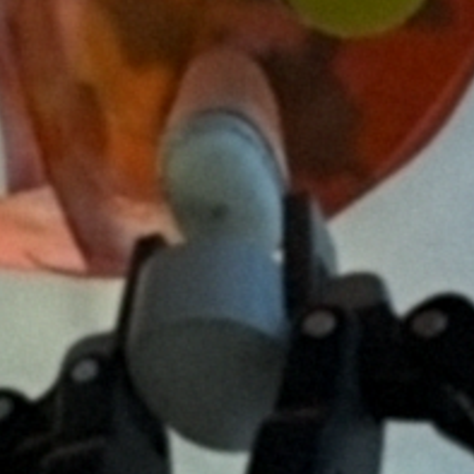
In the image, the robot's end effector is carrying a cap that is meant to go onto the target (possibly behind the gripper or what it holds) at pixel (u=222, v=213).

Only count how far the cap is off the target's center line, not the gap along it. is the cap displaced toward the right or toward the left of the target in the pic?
toward the right
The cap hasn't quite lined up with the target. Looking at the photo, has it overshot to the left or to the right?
It has overshot to the right.
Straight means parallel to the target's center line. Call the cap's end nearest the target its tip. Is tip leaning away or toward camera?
toward
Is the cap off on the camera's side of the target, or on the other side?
the other side
